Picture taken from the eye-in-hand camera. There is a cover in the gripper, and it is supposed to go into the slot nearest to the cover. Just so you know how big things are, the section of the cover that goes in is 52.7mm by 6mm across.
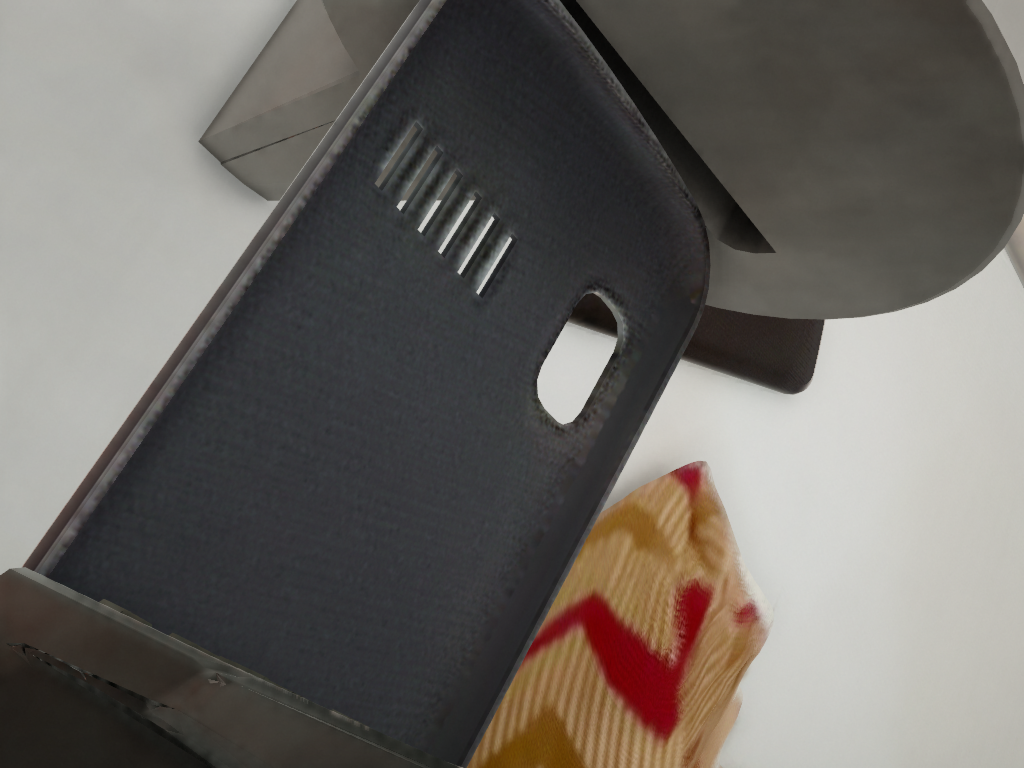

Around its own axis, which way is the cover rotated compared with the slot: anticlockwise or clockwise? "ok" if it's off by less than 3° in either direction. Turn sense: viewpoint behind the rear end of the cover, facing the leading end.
clockwise
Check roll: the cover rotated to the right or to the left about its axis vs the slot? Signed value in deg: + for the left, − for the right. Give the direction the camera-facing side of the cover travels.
-5
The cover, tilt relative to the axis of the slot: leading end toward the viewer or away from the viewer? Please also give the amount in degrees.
1° away
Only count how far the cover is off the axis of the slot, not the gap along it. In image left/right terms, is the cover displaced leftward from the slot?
Yes
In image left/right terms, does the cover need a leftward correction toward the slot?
No
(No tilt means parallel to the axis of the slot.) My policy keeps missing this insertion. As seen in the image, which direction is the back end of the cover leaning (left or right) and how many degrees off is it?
Left, 2 degrees
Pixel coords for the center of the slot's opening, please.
[632, 106]
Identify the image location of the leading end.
[617, 104]
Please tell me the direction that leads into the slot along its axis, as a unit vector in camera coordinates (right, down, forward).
[0.45, -0.84, 0.30]
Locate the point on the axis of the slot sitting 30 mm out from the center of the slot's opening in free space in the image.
[511, 326]
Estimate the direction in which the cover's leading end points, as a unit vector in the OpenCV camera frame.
[0.48, -0.82, 0.32]
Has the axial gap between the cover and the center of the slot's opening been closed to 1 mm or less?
yes
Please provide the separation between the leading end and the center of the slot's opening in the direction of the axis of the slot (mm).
0.7
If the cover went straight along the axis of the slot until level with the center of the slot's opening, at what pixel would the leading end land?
[619, 100]
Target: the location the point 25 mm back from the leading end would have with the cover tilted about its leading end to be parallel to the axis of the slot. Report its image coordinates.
[516, 285]
